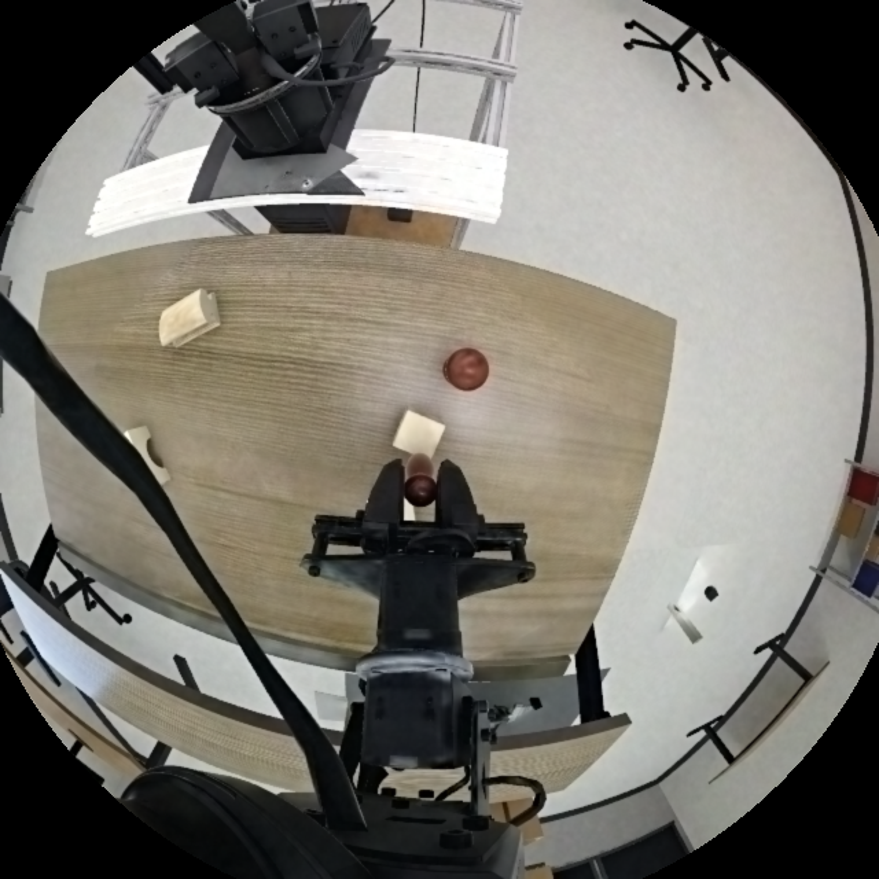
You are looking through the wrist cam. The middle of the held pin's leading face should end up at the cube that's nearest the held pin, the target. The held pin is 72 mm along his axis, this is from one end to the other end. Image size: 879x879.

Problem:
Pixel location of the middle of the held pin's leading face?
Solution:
(419, 463)

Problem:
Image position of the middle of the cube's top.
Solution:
(419, 435)

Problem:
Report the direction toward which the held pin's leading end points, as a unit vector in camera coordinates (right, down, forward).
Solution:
[-0.06, -0.15, 0.99]

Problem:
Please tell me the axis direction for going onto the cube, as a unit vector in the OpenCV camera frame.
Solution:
[-0.07, -0.20, 0.98]

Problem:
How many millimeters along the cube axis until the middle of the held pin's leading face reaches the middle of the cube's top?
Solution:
Hard to tell from nearly end-on: probably 0 to 11 mm. A side view would help.

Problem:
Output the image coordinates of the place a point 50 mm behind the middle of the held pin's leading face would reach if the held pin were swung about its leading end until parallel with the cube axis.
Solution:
(421, 487)

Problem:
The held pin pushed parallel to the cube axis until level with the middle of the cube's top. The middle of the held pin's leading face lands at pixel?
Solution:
(419, 463)

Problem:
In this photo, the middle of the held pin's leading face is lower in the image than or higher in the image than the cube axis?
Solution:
lower

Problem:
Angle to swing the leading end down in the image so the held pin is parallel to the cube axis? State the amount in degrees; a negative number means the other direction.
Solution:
-3

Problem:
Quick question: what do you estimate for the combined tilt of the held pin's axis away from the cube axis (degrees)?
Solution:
3°
